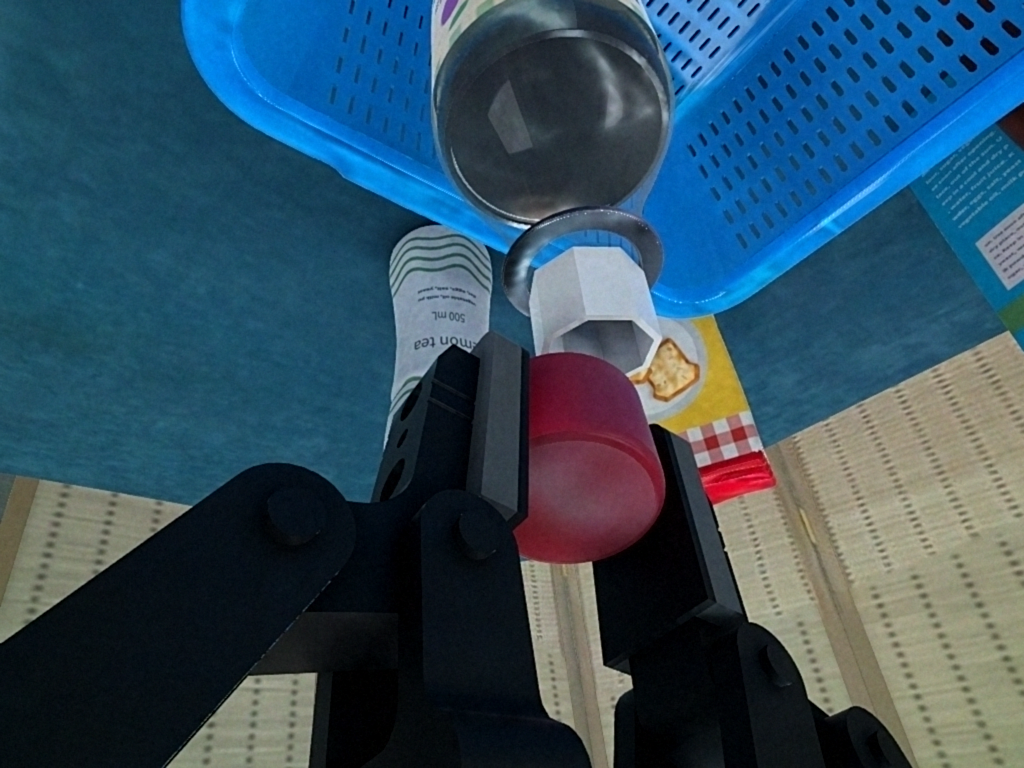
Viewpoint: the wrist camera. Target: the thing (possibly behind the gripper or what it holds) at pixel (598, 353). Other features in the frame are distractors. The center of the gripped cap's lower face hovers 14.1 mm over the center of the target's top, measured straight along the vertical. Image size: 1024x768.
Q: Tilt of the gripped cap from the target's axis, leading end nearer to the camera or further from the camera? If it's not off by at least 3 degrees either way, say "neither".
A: Further

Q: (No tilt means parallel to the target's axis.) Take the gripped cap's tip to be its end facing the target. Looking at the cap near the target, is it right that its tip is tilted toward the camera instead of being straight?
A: No

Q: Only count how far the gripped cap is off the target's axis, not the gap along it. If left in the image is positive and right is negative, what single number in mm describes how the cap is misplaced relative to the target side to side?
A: +9.2 mm

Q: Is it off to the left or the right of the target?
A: left
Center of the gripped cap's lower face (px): (560, 422)
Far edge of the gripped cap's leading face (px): (572, 481)
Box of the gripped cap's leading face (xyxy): [478, 352, 642, 482]
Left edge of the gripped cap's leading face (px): (480, 435)
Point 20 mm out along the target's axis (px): (617, 444)
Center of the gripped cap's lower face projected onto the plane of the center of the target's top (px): (551, 359)
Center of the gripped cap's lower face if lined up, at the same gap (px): (611, 416)
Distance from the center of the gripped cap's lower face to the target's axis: 9.2 mm
